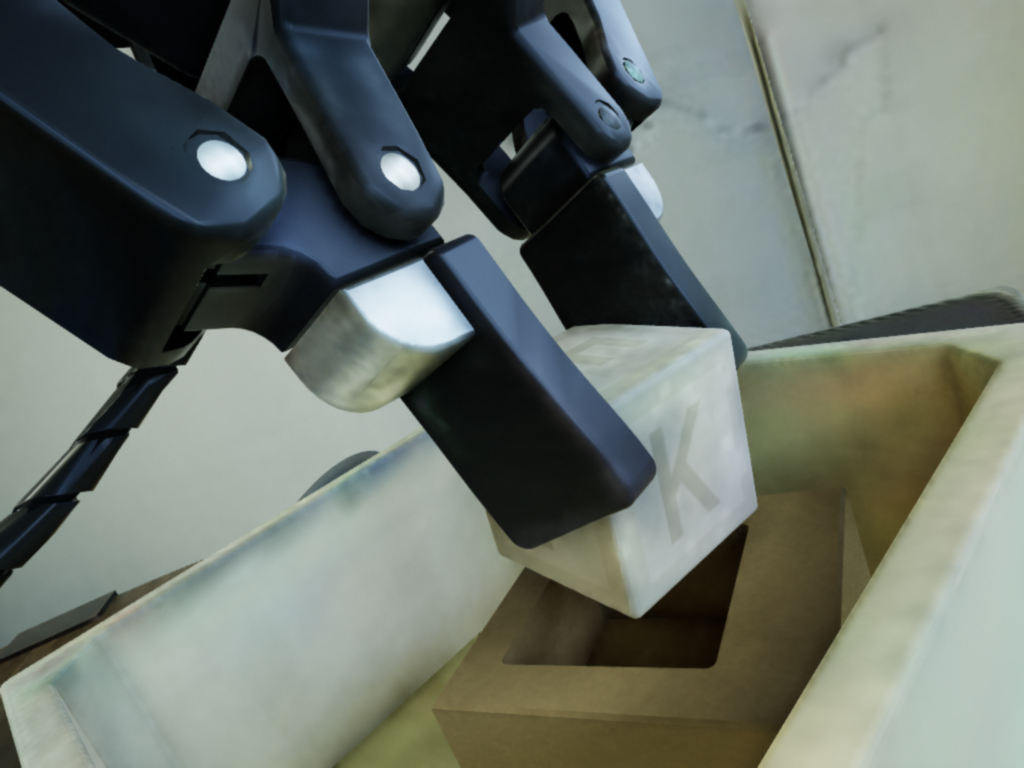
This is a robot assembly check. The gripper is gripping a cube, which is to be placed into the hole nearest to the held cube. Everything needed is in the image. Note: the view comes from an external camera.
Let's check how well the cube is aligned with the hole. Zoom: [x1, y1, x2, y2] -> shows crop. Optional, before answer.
[500, 328, 940, 768]
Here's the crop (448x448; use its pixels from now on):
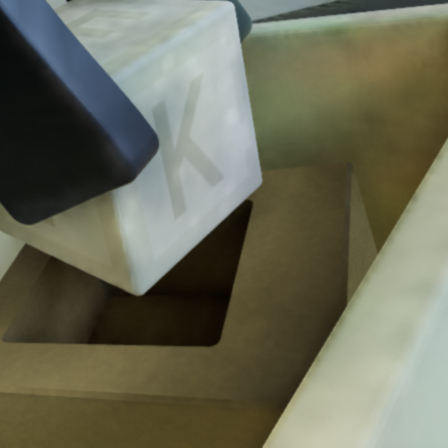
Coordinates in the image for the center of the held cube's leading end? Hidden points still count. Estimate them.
[127, 209]
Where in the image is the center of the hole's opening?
[132, 267]
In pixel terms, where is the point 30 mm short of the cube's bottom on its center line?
[85, 32]
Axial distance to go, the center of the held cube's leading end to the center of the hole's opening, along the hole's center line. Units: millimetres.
6.1 mm
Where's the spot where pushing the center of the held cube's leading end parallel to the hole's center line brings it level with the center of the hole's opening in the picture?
[139, 242]
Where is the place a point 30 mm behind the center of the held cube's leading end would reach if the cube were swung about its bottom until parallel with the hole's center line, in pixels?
[61, 34]
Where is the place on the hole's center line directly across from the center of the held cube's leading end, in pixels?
[119, 233]
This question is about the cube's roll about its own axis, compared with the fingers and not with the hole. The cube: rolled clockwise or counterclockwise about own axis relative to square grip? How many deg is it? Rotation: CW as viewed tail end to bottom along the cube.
Clockwise, 14°
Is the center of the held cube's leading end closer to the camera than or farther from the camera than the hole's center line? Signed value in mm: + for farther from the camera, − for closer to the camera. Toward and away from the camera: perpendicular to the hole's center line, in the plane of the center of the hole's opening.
+5.9
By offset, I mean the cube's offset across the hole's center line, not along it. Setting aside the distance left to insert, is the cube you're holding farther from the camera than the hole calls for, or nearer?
Farther
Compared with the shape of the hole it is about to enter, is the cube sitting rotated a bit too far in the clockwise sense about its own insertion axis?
Yes
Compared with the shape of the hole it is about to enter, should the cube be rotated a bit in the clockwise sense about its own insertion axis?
No
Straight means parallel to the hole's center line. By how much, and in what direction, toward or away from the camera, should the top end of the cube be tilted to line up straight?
5° away from the camera
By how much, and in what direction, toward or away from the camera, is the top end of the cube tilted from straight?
5° toward the camera
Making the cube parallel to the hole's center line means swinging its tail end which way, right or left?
Left
